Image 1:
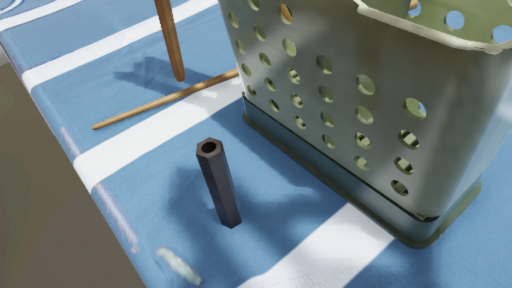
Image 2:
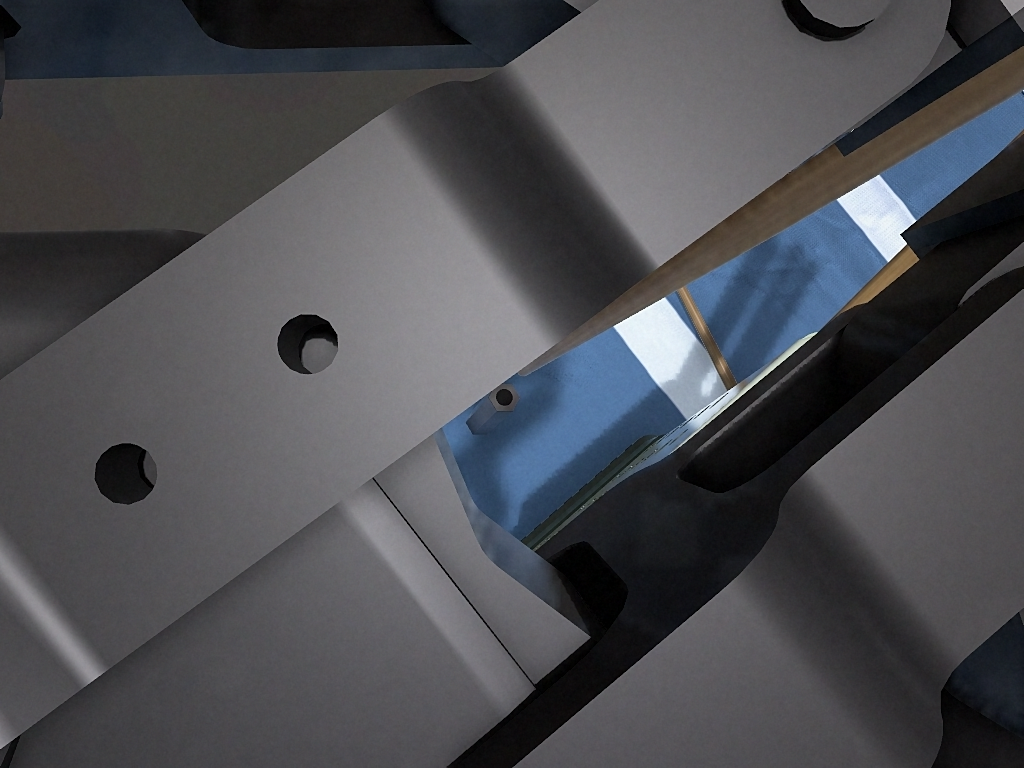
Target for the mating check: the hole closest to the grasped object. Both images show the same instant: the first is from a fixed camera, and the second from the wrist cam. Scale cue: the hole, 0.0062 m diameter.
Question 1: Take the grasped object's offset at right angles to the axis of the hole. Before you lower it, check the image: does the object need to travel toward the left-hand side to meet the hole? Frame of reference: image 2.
No
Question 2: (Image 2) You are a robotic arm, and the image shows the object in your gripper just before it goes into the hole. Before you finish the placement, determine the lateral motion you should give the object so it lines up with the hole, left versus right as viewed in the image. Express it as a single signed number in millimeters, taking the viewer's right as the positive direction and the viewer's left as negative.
+1.1 mm
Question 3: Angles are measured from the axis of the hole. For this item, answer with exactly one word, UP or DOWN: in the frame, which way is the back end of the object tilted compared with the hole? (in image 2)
DOWN
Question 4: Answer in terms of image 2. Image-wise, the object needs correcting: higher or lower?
Lower
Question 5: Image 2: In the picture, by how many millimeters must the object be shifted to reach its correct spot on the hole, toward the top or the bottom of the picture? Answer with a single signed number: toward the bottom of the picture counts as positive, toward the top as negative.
+1.7 mm
